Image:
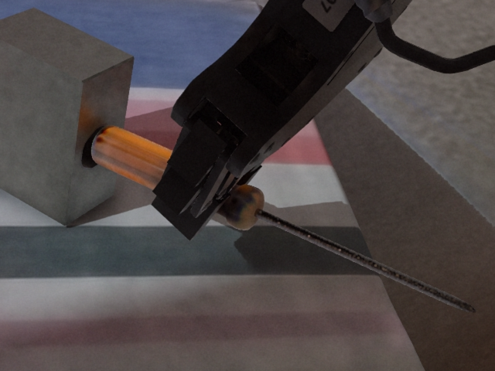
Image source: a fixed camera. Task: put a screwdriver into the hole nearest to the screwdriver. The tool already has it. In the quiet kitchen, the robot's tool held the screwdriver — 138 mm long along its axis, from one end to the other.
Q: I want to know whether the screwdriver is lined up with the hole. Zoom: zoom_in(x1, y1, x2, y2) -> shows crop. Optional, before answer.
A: zoom_in(60, 80, 180, 200)
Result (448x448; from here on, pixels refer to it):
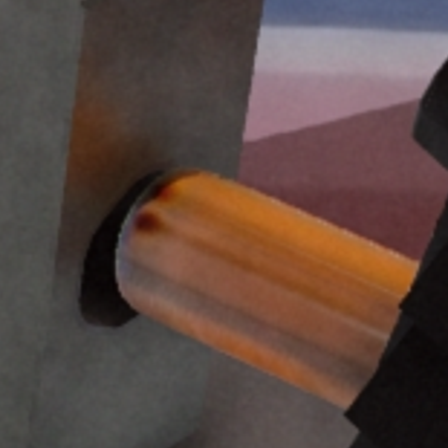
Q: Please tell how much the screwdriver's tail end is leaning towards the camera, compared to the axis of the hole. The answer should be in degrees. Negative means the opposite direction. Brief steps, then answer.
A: If it were straight, the screwdriver would be seen about 61° from end-on
It's seen about 59° from end-on
Its tail end leans 61 - 59 = 2° closer to the camera, so its leading end points farther from the camera
=> 2
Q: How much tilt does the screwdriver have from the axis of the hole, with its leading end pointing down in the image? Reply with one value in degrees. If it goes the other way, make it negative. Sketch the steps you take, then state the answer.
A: Leading end at [147, 229]
20 mm back along its center line: [323, 308]
If it were straight, that would be at [320, 321]
The difference has a component of 13.2 px up in the image
At about 11.12 px/mm, that's 13.2 / 11.12 = 1.2 mm
Its tail end leans asin(1.2 / 20) = 3° that way, so its leading end points down in the image
=> 3
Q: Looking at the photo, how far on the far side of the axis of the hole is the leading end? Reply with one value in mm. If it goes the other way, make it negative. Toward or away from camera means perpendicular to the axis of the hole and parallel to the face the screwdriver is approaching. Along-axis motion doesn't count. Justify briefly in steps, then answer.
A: Leading end at [147, 229], hole at [136, 250]
Gap along the axis ≈ 0.9 mm
Pushed straight in, it lands at [139, 224]
Its miss has a component of 9.4 px closer to the camera
Scale that way ≈ 5.31 px/mm
Offset = 9.4 / 5.31 = 1.8 mm
=> -1.8
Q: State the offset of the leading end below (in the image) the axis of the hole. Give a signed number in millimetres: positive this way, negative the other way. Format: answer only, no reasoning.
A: -2.2
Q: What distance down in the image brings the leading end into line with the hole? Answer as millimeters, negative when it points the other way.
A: 2.2
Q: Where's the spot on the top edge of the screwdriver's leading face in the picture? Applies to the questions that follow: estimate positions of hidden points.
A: [177, 166]
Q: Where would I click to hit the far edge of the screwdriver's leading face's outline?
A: [178, 245]
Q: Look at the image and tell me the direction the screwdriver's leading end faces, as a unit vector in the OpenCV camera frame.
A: [-0.85, -0.37, 0.37]
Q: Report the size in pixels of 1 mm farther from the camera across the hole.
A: 5.3
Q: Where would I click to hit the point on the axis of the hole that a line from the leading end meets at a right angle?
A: [143, 254]
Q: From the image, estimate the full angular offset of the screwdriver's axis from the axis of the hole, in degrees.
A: 4
